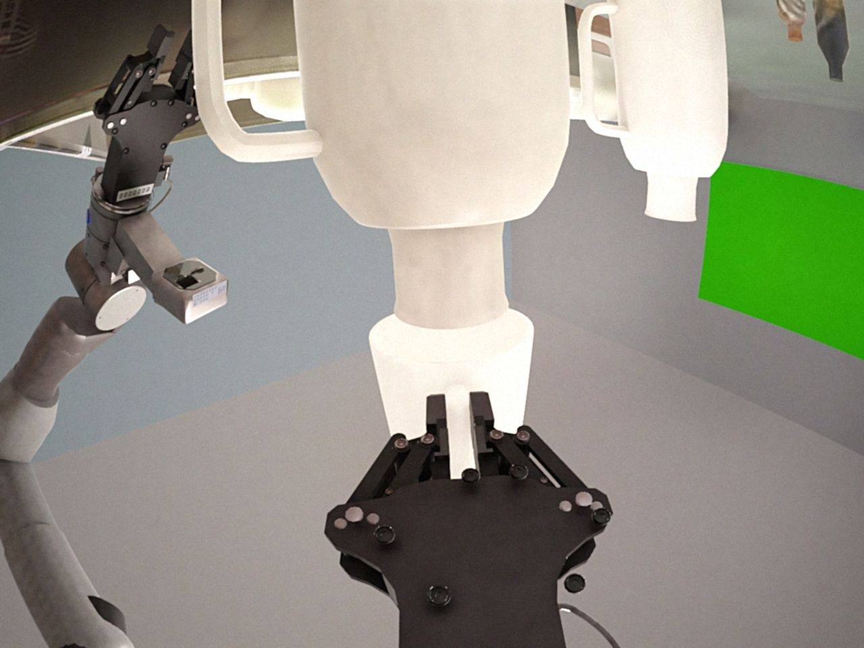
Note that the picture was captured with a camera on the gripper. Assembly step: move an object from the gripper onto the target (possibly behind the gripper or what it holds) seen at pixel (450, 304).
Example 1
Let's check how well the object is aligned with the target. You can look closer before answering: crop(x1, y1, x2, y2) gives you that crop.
crop(300, 240, 580, 520)
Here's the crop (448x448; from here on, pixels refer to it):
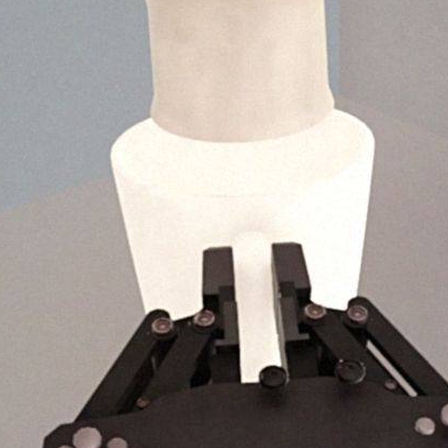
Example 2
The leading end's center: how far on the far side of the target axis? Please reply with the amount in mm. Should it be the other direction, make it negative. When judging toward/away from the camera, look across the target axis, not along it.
1
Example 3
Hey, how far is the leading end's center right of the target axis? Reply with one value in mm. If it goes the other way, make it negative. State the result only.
-1
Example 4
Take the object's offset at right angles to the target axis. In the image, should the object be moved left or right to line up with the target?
Right
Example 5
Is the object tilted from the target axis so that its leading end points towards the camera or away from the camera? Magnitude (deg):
Away, 4°
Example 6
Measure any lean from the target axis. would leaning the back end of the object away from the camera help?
yes
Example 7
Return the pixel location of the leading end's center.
(241, 139)
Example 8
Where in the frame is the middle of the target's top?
(241, 103)
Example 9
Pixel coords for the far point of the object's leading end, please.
(239, 99)
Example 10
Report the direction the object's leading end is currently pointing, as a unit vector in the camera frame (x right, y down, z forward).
[-0.07, -0.93, -0.35]
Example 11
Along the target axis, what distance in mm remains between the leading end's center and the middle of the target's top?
14 mm
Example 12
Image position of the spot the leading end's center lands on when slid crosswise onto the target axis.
(244, 140)
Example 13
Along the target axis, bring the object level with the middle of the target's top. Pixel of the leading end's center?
(239, 103)
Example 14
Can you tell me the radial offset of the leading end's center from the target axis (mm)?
1 mm
